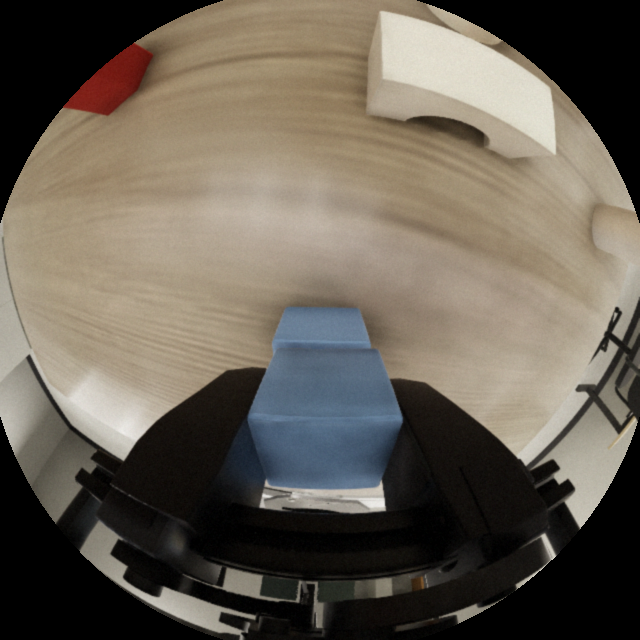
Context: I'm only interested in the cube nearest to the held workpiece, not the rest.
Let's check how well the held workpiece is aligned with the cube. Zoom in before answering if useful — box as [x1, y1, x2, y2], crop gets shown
[190, 300, 440, 550]
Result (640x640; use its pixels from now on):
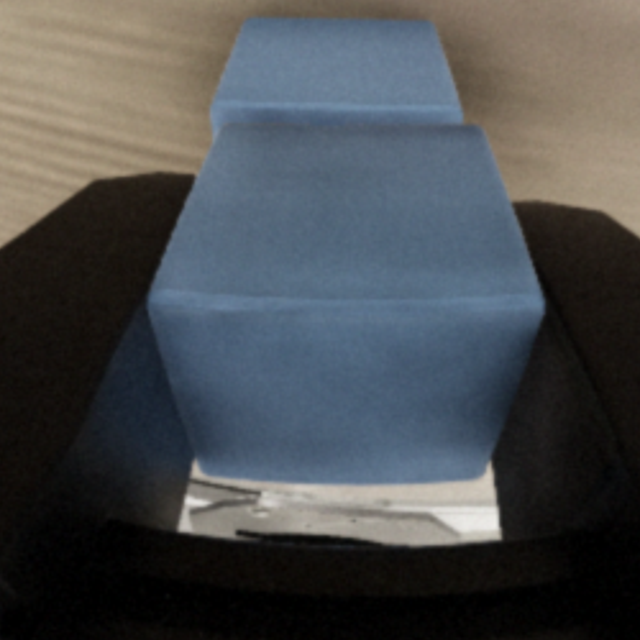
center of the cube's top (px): (333, 207)
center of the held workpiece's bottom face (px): (350, 225)
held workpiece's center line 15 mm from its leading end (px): (348, 317)
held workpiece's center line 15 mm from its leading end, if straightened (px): (347, 326)
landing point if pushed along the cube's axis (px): (350, 205)
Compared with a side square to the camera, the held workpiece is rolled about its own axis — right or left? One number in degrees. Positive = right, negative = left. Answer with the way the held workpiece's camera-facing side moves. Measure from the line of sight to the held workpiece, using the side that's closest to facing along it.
0
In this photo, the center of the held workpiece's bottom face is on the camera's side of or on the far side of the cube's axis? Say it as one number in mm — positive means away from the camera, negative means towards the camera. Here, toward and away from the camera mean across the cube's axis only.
-0.4
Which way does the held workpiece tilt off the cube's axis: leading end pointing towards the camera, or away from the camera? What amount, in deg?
5 deg away
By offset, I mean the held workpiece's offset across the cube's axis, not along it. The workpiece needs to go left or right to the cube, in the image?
Left
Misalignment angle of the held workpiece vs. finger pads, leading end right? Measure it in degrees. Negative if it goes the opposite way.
-1
